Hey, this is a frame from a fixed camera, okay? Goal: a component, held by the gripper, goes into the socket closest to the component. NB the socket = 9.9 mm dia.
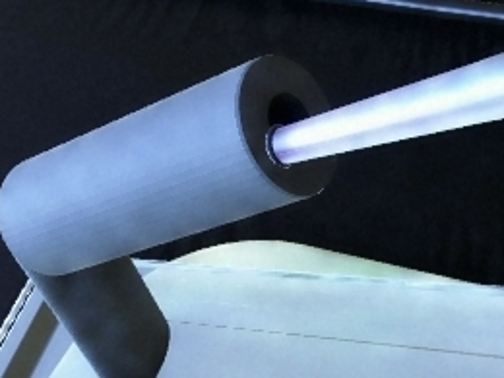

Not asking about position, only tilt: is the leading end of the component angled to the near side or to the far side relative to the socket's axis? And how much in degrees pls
Near side, 1 degree

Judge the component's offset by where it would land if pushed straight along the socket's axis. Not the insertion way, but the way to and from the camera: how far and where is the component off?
9 mm too close to the camera

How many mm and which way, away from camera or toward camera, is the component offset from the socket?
9 mm toward the camera.

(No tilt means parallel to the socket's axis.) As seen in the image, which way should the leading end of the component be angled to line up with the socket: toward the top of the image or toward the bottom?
bottom

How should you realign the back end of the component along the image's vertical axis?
Tilt it up
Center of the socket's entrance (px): (291, 124)
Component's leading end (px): (279, 146)
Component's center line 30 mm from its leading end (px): (467, 96)
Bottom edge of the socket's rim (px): (302, 156)
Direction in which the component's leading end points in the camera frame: [-0.78, 0.24, 0.57]
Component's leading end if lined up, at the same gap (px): (311, 117)
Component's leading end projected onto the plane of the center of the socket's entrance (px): (258, 153)
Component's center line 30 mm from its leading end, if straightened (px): (459, 80)
